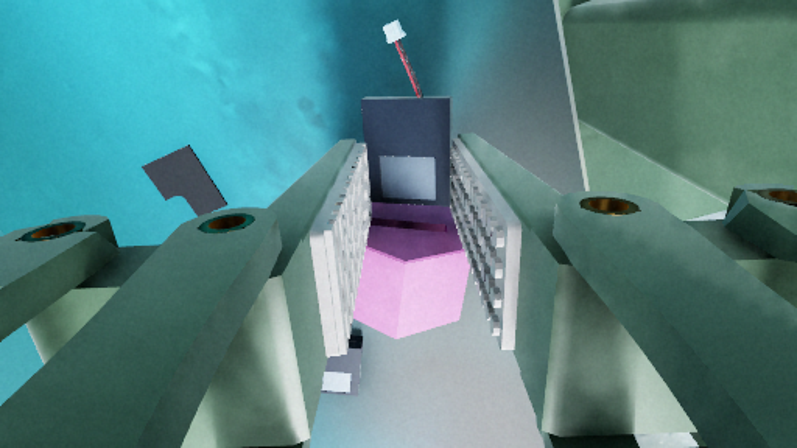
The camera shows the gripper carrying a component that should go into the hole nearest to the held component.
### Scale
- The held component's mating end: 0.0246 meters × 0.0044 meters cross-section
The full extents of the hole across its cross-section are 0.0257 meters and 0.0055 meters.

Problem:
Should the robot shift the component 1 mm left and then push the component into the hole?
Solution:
No. Swing the component's rear end 9 degrees right, pivoting on its leading end. Roll it 14 degrees counterclockwise, as seen from its rear end. Then make that move, and guide it straight in.

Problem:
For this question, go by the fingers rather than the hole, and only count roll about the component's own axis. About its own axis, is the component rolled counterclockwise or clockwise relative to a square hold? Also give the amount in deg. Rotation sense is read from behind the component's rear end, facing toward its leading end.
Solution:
15 degrees clockwise

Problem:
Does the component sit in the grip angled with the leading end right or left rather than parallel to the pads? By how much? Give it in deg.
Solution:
0 degrees

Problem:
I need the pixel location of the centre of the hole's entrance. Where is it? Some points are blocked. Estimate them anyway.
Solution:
x=405, y=224

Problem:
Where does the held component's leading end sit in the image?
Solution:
x=410, y=201

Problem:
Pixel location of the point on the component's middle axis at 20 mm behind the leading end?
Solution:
x=407, y=135

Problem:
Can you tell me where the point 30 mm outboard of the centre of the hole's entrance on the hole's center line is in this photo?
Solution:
x=417, y=128

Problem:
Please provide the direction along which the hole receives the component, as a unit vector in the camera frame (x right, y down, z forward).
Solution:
[-0.10, 0.90, 0.43]

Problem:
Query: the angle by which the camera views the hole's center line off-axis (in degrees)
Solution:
64

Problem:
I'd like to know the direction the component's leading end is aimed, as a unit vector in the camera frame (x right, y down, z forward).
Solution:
[0.05, 0.90, 0.43]

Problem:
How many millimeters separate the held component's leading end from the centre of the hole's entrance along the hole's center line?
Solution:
8 mm

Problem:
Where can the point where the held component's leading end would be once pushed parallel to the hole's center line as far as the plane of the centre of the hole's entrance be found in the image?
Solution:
x=407, y=224

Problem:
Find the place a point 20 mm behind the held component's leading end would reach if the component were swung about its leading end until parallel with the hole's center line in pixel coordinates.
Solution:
x=418, y=136
